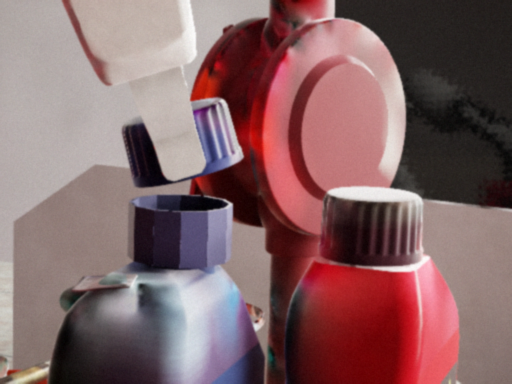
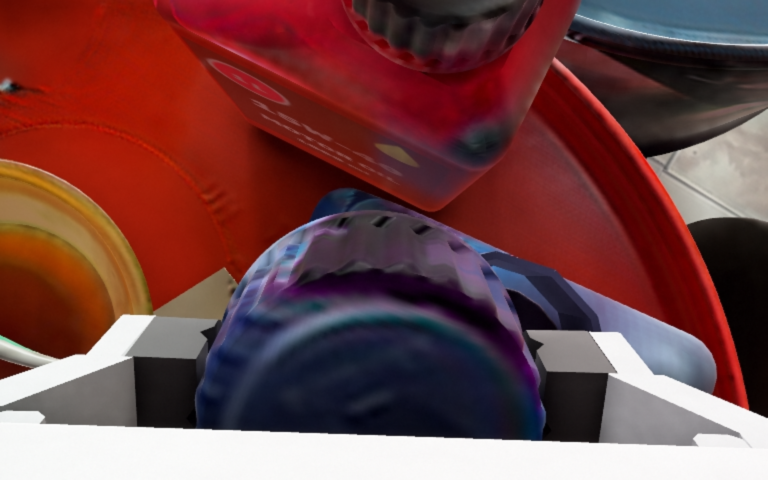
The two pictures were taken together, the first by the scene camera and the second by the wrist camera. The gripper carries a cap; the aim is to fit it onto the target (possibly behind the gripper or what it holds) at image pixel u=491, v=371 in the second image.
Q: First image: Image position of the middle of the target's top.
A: (180, 202)
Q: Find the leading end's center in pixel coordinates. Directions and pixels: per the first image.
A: (188, 170)
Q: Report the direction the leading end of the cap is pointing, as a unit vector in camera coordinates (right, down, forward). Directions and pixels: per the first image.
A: [0.24, 0.95, 0.18]
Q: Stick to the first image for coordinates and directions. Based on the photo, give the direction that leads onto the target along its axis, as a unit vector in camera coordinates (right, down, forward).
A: [-0.04, 0.99, 0.16]
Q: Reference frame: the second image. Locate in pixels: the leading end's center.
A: (371, 356)
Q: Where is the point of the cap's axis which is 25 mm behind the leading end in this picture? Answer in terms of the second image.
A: (370, 432)
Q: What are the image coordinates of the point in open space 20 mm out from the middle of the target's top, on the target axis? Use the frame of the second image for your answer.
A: (514, 390)
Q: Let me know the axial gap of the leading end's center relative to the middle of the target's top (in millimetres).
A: 10.2 mm
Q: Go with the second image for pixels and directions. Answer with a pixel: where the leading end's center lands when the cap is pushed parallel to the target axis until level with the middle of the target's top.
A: (370, 349)
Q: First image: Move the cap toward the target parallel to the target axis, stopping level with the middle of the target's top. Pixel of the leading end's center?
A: (187, 194)
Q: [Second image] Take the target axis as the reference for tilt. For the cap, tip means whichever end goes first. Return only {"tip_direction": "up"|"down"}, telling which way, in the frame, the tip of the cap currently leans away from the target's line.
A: {"tip_direction": "up"}
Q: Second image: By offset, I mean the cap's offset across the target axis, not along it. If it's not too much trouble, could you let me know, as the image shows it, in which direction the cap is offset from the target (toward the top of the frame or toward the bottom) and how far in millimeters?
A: Toward the top of the frame, 4.0 mm
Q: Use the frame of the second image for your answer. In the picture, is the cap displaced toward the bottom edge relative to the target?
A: No
